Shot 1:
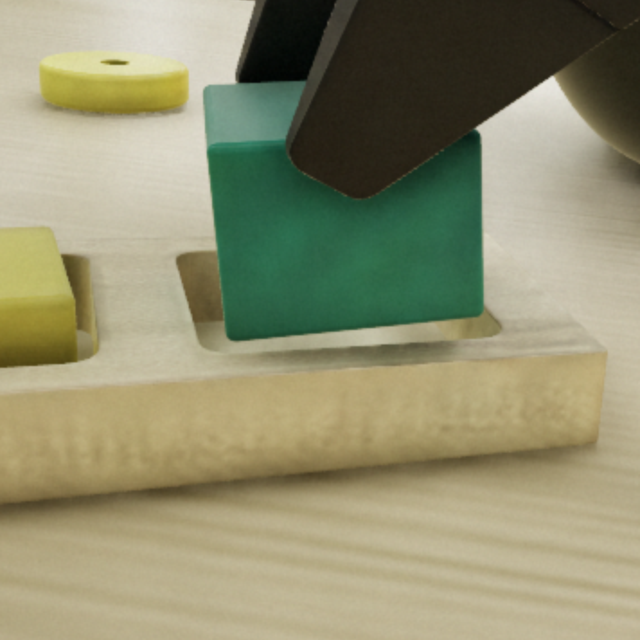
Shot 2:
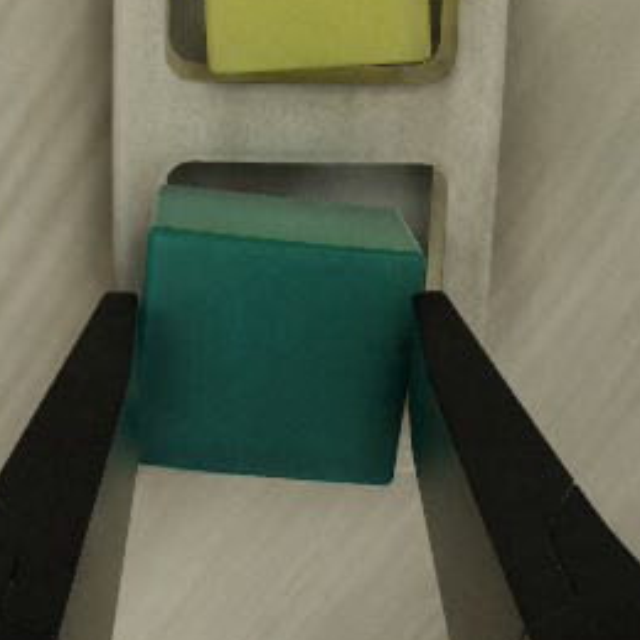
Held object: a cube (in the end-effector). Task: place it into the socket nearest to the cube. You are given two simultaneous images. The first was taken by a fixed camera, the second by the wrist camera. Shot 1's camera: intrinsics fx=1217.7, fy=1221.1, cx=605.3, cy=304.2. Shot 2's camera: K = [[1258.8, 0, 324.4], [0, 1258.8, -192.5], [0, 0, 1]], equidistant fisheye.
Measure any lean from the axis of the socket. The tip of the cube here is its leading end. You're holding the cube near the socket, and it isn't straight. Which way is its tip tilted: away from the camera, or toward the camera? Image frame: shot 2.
away
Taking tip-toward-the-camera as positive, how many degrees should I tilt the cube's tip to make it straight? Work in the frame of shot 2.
5 degrees
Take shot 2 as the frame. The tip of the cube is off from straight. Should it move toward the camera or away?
toward
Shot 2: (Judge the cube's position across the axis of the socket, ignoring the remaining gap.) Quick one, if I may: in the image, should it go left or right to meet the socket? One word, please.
right
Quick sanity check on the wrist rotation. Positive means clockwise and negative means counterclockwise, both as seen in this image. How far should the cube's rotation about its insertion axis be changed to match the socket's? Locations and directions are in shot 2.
-5°
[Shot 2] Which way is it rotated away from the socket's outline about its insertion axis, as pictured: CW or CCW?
CW
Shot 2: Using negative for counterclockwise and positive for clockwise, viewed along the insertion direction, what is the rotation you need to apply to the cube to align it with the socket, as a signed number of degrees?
-5°
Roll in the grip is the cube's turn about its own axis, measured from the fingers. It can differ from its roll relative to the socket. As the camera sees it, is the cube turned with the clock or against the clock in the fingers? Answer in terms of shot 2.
with
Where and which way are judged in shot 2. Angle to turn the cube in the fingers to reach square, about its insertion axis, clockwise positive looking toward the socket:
-6°
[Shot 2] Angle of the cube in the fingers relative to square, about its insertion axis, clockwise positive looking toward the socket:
+6°
